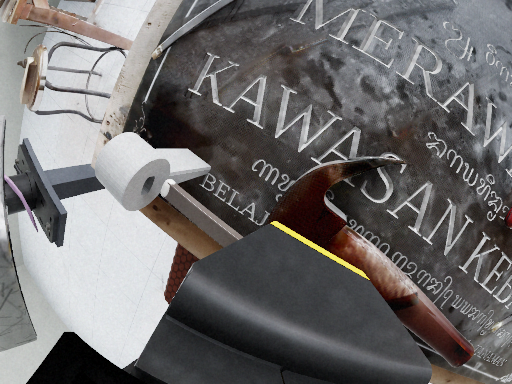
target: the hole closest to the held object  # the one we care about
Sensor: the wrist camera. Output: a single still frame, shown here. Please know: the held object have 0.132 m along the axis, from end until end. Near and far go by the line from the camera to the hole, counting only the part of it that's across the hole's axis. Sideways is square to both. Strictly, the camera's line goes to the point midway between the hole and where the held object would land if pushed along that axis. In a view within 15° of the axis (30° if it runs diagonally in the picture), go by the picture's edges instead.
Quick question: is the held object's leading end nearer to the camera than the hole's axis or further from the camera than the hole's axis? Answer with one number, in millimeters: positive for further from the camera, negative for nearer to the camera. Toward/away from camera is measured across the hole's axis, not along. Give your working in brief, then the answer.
Leading end at x=164, y=185, hole at x=147, y=185
Gap along the axis ≈ 8.5 mm
Pushed straight in, it lands at x=153, y=175
Its miss has a component of 2.5 px nearer to the camera
Scale that way ≈ 0.98 px/mm
Offset = 2.5 / 0.98 = 2.6 mm
So: -2.6
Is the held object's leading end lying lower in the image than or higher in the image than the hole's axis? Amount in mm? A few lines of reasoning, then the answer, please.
Leading end at x=164, y=185, hole at x=147, y=185
Gap along the axis ≈ 8.5 mm
Pushed straight in, it lands at x=153, y=175
Its miss has a component of 11.2 px toward the top of the picture
Scale that way ≈ 2.03 px/mm
Offset = 11.2 / 2.03 = 5.5 mm
So: Higher, 5.5 mm
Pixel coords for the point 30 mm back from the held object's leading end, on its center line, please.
x=212, y=225
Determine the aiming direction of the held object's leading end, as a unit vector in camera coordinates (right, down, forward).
[-0.80, -0.58, 0.16]
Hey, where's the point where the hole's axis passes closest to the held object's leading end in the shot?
x=159, y=196
